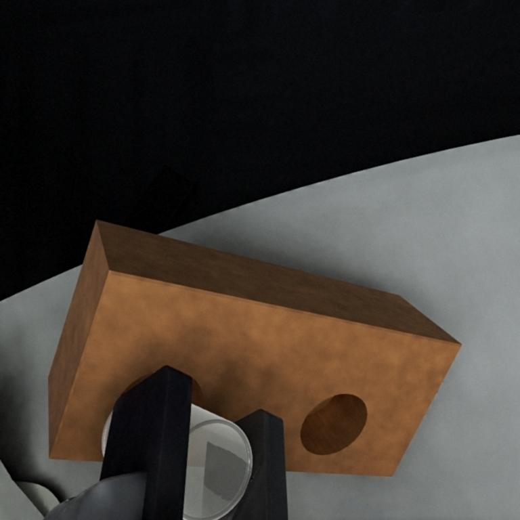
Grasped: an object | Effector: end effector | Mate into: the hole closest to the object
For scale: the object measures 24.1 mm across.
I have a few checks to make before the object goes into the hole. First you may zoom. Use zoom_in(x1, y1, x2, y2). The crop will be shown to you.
zoom_in(0, 310, 210, 520)
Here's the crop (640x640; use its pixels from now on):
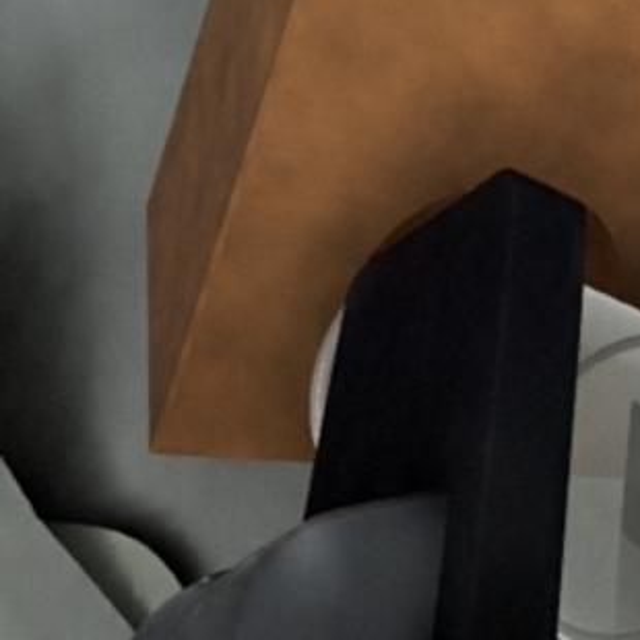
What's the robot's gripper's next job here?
Tilt the object's tail end 20 deg left and 20 deg farther from the camera, pivoting on its leading end. Shift the object 5.6 mm right. Then guide it straight in.
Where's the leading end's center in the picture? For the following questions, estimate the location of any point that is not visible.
(445, 379)
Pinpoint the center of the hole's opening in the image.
(489, 297)
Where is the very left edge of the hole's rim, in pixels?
(355, 341)
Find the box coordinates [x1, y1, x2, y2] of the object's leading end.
[309, 240, 568, 523]
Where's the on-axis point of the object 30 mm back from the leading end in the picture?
(617, 476)
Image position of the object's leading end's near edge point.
(394, 258)
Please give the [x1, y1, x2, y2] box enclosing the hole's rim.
[351, 183, 619, 405]
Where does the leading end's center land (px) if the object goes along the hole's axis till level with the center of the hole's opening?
(430, 319)
